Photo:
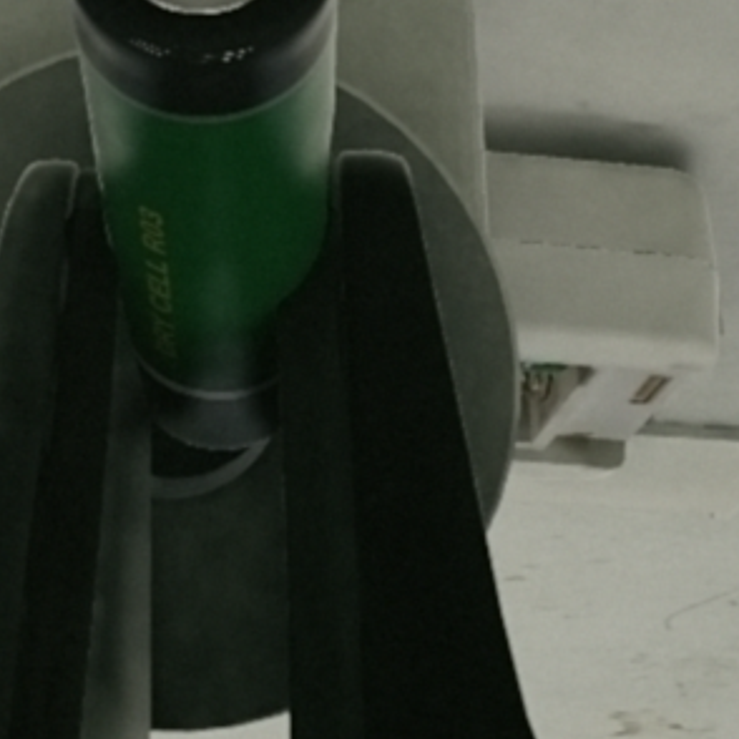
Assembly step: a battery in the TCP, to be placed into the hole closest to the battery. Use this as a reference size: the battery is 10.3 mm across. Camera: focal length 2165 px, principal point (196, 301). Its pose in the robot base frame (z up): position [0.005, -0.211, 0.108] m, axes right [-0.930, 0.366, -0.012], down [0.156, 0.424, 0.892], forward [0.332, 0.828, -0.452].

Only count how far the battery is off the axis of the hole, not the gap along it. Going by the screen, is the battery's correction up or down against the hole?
The correction is down on the screen.
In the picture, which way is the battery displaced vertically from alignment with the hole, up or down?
Up
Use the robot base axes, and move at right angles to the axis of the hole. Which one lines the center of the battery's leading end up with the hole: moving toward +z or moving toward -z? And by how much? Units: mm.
1.6 mm +z
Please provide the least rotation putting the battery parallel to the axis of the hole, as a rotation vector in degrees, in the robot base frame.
[-24, 8, 0]
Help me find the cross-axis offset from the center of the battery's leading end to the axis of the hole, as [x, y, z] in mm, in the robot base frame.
[3.7, -0.4, 1.6]
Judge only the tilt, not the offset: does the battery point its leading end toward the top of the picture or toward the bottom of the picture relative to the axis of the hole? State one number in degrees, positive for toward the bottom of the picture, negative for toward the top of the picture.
+25.0
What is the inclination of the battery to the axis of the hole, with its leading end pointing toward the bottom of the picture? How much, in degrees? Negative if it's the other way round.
+25.0
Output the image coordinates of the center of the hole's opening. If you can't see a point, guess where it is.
(170, 386)
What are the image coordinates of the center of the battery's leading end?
(224, 374)
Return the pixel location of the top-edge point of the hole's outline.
(170, 273)
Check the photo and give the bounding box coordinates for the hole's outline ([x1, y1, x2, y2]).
[58, 274, 282, 498]
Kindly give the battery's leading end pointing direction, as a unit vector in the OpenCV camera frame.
[0.03, 0.40, 0.92]
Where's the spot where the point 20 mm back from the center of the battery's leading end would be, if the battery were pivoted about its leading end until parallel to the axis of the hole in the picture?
(219, 401)
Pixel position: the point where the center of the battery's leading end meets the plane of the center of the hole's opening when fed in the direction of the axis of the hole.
(227, 357)
